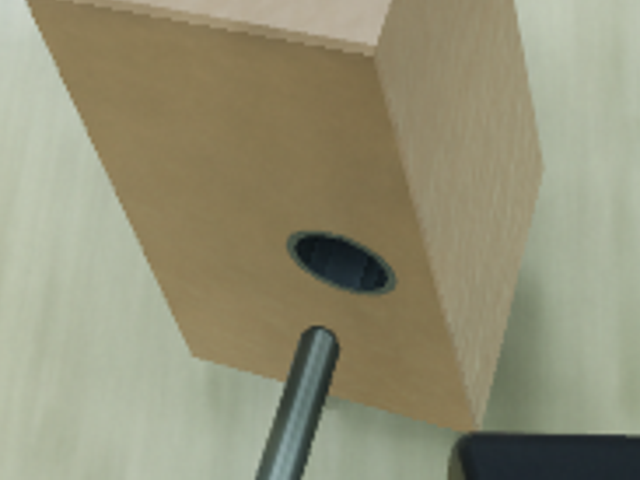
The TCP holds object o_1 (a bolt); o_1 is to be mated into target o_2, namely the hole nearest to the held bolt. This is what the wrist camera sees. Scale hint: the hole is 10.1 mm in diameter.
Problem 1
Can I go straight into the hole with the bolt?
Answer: Not yet. Tilt the bolt's tail end 5° farther from the camera, pivoting on its leading end. Then slide it straight in.

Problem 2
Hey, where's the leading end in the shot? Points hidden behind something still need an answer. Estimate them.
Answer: (323, 334)

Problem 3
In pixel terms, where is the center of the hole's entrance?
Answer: (340, 263)

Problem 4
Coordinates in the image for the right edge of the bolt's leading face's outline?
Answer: (343, 342)

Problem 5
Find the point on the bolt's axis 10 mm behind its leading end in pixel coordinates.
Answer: (294, 427)

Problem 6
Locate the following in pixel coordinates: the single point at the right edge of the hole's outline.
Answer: (387, 282)

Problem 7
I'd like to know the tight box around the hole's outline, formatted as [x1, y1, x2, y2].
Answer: [295, 235, 387, 290]

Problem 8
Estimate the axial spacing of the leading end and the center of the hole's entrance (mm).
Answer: 8.1

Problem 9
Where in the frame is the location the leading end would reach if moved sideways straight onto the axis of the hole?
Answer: (317, 334)

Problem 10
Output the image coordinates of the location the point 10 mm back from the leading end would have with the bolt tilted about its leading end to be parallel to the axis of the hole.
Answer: (292, 429)

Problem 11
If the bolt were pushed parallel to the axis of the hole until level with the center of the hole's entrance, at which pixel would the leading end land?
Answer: (346, 262)
